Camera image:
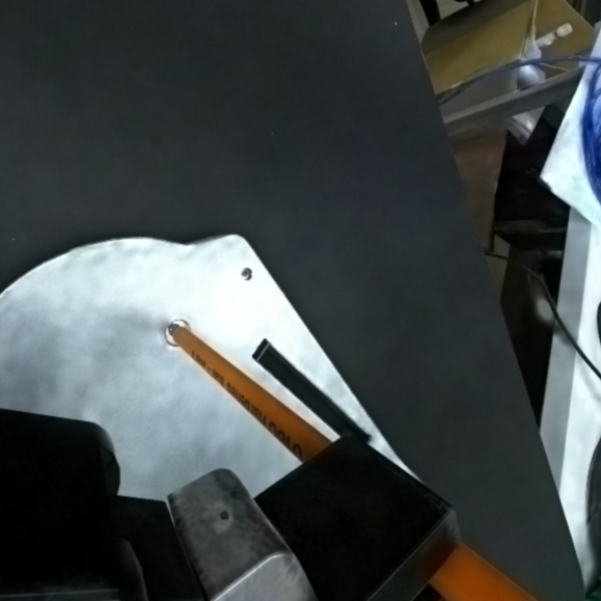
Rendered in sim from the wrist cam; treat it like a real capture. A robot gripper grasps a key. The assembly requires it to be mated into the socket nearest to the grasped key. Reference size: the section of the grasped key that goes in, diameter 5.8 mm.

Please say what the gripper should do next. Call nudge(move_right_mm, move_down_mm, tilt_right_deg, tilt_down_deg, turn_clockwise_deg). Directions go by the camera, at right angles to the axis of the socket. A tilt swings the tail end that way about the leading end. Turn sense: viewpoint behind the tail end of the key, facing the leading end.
nudge(3.2, 2.9, -5, -5, 0)
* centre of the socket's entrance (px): (178, 333)
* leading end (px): (172, 327)
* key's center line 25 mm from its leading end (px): (191, 344)
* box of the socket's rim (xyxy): [166, 320, 189, 345]
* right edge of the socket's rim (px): (189, 331)
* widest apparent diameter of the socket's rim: 26 px
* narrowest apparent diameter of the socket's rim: 23 px
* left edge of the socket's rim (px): (165, 334)
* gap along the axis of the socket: 1 mm
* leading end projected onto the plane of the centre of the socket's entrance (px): (171, 327)
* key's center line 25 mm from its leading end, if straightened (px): (186, 340)
